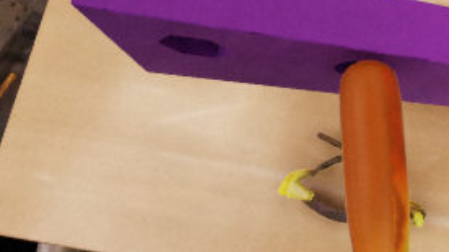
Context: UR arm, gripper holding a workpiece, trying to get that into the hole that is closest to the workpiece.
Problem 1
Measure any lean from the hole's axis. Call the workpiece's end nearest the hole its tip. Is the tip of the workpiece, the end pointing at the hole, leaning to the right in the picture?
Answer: No
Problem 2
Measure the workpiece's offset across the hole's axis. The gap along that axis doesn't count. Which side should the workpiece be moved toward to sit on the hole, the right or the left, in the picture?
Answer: left
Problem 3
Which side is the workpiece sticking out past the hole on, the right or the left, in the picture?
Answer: right
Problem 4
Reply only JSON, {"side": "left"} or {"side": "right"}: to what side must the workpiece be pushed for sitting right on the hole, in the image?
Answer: {"side": "left"}
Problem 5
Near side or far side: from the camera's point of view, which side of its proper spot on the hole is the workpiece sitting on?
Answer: Near side
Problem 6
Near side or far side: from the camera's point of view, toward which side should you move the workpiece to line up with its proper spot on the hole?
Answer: Far side
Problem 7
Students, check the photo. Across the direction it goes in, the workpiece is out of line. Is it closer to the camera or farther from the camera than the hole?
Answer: Closer
